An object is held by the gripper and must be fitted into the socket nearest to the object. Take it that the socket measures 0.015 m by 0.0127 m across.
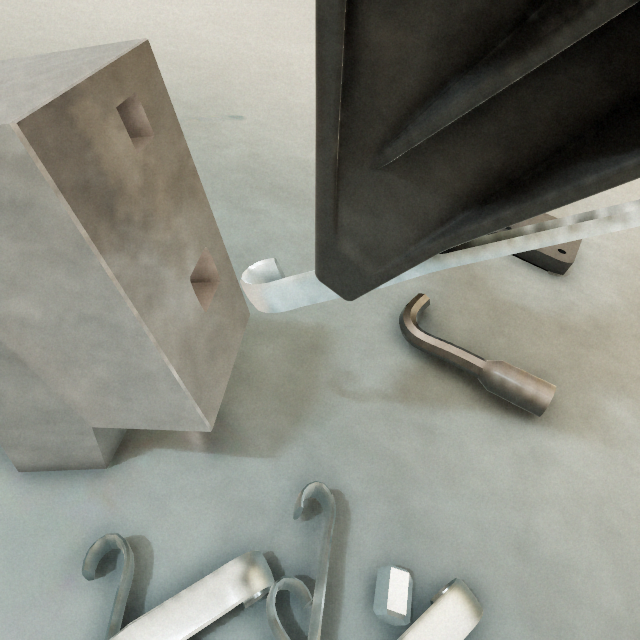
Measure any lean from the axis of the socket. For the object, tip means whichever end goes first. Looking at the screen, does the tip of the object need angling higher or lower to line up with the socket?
Higher

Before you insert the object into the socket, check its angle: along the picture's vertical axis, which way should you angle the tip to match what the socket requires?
Up

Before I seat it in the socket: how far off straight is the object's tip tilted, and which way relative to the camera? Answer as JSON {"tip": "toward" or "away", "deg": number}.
{"tip": "away", "deg": 3}

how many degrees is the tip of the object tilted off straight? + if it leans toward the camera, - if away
-3°

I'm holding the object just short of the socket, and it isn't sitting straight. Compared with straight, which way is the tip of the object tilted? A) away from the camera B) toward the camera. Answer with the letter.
A

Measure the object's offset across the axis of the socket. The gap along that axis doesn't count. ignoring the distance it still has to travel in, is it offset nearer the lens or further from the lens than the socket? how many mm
further from the lens, 3.0 mm

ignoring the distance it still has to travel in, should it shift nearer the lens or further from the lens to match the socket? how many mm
nearer the lens, 3.0 mm

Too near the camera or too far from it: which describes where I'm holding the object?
Too far from it.

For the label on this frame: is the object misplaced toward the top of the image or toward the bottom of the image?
Bottom
